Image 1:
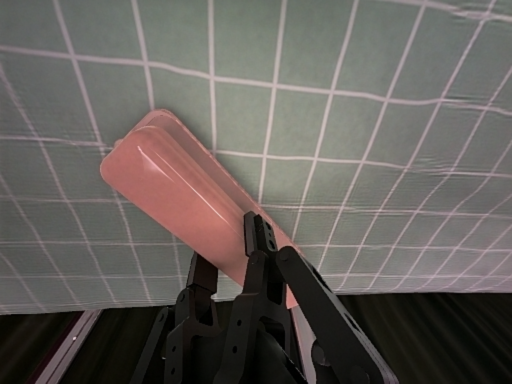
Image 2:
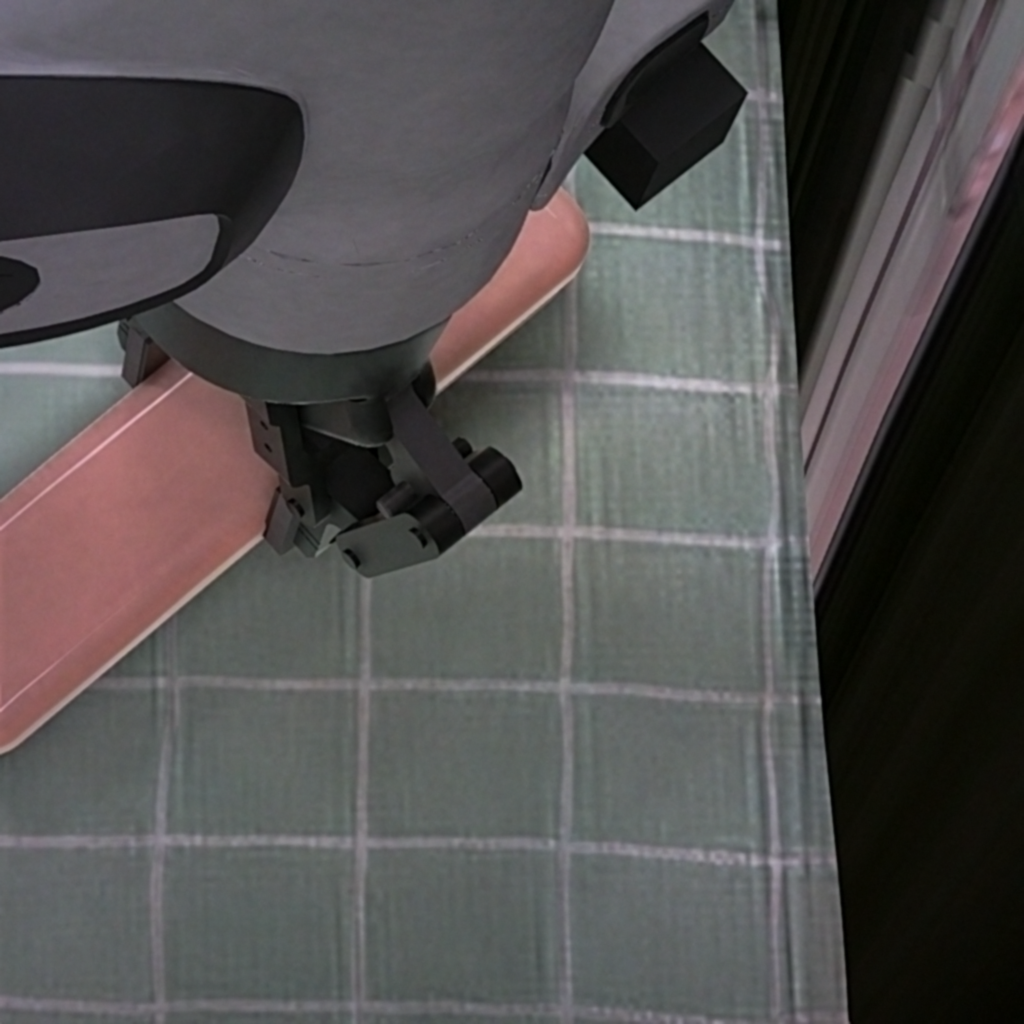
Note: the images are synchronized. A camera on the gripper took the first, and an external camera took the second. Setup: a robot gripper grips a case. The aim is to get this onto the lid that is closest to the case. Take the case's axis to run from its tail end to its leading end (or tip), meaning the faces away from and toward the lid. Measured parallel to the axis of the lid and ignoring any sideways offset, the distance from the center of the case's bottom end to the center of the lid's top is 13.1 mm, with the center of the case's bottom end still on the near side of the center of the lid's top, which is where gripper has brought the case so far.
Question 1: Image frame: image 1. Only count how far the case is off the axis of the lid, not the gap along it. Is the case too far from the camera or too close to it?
Too far from the camera, by 5 mm.
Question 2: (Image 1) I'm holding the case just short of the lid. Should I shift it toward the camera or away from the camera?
I should shift it toward the camera.
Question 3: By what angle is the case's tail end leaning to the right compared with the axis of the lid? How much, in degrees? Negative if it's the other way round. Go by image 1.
-3.8
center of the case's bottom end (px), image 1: (231, 233)
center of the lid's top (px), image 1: (232, 217)
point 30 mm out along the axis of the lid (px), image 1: (231, 243)
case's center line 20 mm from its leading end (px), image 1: (228, 251)
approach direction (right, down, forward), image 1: [-0.07, -0.51, 0.86]
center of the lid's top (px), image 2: (215, 455)
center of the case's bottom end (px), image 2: (236, 441)
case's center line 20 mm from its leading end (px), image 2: (234, 420)
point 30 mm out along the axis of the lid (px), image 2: (211, 416)
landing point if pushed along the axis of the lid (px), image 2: (238, 457)
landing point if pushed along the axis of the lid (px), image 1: (231, 222)
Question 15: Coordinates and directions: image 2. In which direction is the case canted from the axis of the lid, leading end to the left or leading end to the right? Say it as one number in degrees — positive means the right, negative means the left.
0.5
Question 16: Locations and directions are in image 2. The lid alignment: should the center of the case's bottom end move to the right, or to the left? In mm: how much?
left, 5 mm
